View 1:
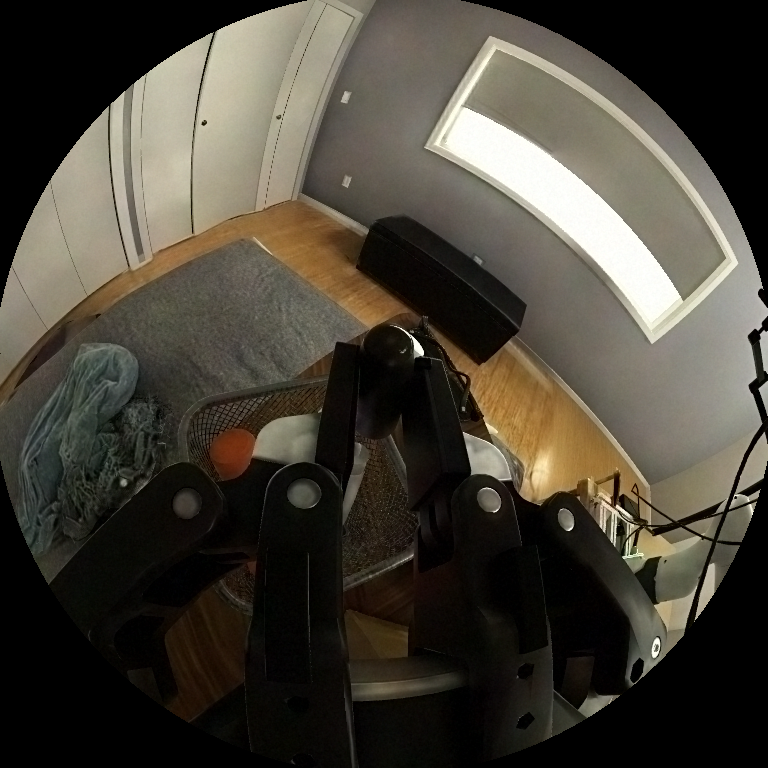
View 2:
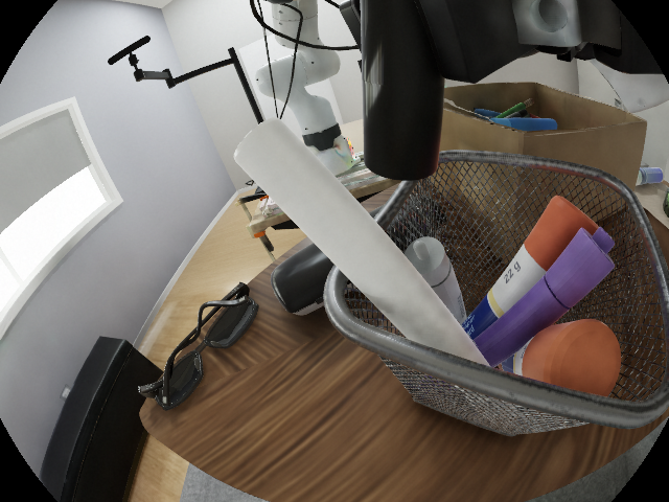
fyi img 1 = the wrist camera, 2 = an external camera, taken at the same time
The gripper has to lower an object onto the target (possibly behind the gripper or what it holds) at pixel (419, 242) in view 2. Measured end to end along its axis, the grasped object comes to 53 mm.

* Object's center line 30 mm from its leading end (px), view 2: [402, 38]
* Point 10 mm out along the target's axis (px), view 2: [416, 216]

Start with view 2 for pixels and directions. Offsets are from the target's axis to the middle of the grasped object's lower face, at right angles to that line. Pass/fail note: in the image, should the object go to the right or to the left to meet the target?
To the right

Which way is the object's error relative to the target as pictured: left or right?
Left
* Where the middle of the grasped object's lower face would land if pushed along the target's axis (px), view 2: [413, 245]

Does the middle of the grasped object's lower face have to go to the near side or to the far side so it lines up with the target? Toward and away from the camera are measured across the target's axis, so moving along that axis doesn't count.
Far side

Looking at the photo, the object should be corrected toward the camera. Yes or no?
No

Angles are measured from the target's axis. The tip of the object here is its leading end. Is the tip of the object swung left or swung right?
It's swung left.

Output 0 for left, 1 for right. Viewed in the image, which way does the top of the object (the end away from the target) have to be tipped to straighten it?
0
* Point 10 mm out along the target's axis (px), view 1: [363, 438]
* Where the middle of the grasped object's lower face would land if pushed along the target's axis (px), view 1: [358, 441]
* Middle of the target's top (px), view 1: [358, 445]
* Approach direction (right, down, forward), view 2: [0.28, 0.74, 0.62]
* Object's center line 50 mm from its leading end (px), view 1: [389, 342]
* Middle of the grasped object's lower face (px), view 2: [400, 161]

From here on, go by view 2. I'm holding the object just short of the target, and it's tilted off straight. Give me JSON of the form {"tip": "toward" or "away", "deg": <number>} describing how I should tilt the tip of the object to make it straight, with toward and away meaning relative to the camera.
{"tip": "toward", "deg": 6.1}
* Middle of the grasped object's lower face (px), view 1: [374, 417]

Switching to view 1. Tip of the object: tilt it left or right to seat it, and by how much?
Left by 12.4°

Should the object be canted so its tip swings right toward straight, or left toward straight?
Left
